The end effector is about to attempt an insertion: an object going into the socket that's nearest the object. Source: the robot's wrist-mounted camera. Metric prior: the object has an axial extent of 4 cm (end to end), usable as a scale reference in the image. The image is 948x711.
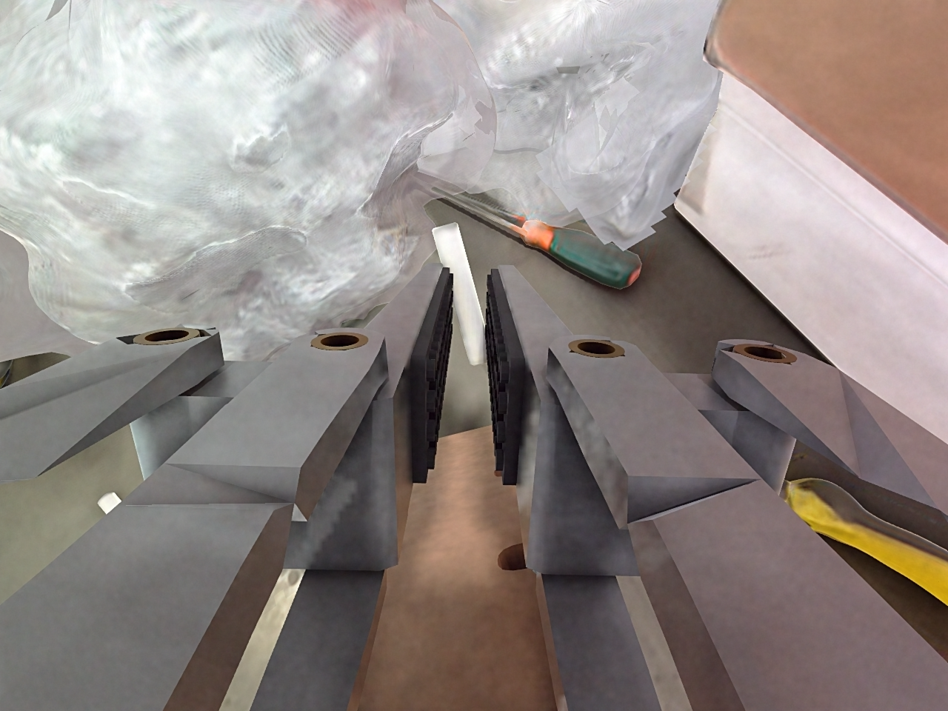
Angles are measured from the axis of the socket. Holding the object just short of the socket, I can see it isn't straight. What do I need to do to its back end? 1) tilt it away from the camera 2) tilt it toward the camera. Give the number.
1
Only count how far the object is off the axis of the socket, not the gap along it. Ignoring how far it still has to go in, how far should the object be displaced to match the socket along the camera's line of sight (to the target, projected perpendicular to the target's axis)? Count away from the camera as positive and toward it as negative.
+3.8 mm
